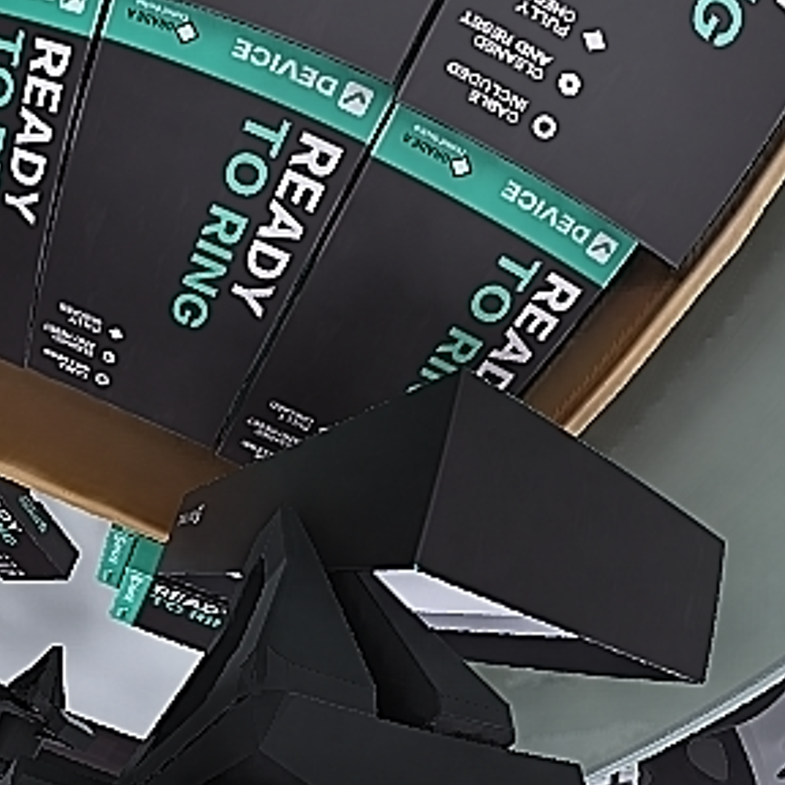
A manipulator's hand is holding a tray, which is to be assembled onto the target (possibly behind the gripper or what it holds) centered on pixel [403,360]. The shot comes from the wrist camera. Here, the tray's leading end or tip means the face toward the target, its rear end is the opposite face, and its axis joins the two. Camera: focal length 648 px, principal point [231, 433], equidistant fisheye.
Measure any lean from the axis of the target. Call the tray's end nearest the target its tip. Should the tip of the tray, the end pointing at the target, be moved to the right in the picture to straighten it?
No

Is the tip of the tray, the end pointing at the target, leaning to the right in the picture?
Yes

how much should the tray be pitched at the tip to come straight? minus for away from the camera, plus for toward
-26°

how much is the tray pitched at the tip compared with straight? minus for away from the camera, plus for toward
+26°

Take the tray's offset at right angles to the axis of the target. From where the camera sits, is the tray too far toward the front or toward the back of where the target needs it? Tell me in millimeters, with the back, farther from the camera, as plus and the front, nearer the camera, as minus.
+7.0 mm

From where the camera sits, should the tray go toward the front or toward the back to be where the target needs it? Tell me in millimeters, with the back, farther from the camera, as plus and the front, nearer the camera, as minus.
-7.0 mm

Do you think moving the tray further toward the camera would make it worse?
No
